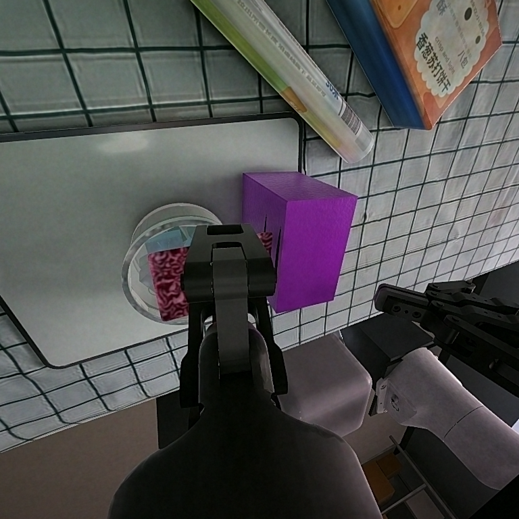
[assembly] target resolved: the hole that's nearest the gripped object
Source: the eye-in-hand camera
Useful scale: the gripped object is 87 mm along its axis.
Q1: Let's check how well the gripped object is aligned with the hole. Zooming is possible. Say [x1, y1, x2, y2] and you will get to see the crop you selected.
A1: [110, 120, 330, 340]
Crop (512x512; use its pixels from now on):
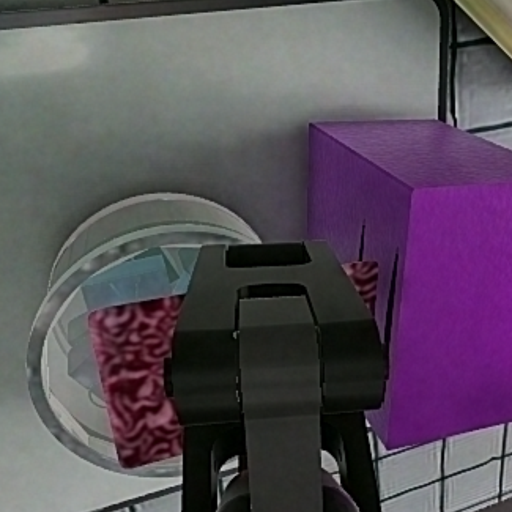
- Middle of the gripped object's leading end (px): [374, 333]
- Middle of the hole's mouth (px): [387, 331]
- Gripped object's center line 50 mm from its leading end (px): [230, 366]
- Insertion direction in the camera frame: [0.93, -0.14, 0.34]
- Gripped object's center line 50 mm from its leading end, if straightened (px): [227, 357]
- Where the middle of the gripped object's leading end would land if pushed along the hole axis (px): [387, 331]
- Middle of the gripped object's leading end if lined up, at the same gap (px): [374, 333]

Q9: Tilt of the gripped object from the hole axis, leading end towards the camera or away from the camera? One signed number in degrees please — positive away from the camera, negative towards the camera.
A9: 2

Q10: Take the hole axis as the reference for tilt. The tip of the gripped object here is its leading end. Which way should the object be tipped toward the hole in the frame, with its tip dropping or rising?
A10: dropping

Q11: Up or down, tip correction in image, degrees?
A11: Down 3°
